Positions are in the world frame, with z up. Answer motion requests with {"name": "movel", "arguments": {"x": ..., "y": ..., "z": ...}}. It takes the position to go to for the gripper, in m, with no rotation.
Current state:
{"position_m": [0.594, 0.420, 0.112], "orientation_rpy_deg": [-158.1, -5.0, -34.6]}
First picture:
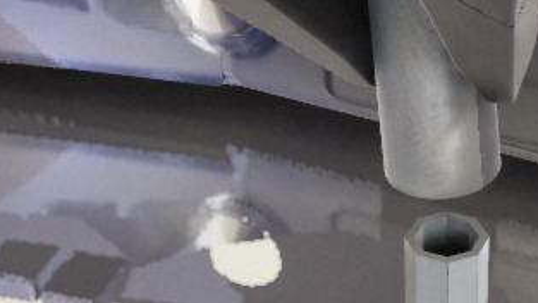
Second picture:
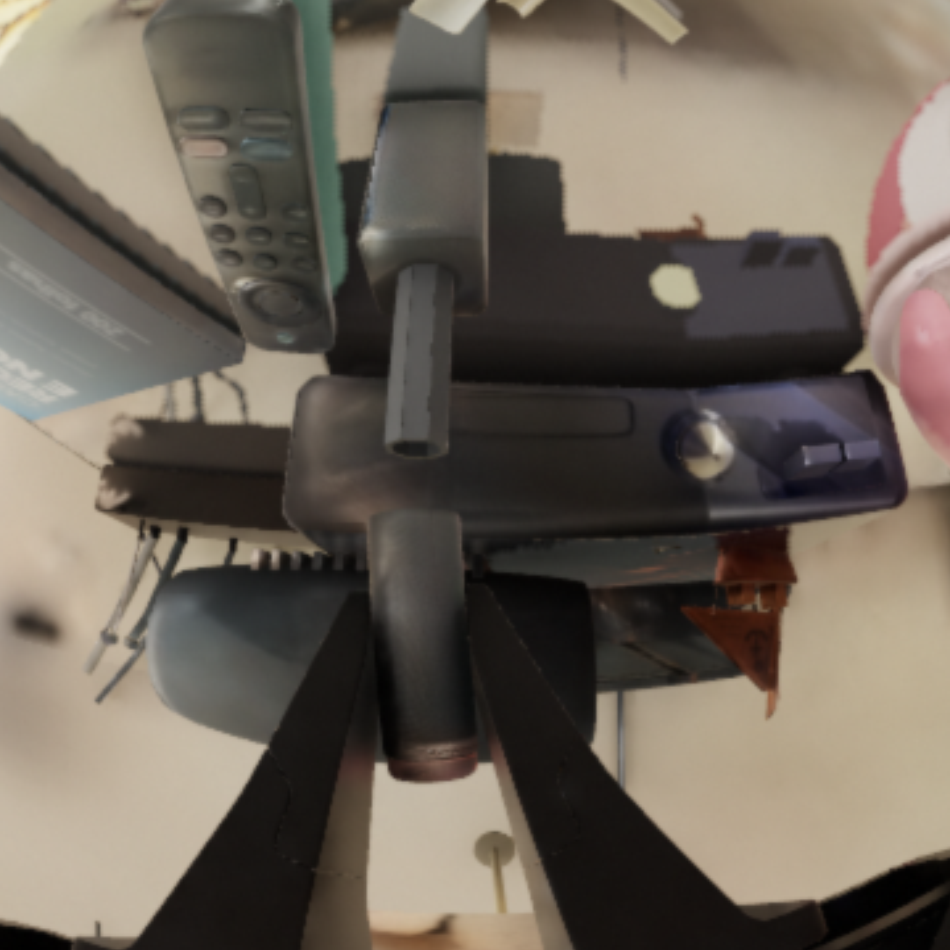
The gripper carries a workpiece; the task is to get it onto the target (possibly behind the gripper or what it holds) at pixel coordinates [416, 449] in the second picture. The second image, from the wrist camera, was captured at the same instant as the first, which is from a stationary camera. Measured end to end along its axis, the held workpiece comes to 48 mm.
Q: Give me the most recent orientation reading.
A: [-158.1, -5.0, -34.6]
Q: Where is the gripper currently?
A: [0.594, 0.420, 0.112]
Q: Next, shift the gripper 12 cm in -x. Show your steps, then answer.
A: Now at [0.594, 0.420, 0.112]
Move by [-0.120, 0.000, 0.000]
x: 0.594 - 0.120 = 0.474
y: 0.420 + 0.000 = 0.420
z: 0.112 + 0.000 = 0.112
Answer: {"name": "movel", "arguments": {"x": 0.474, "y": 0.420, "z": 0.112}}
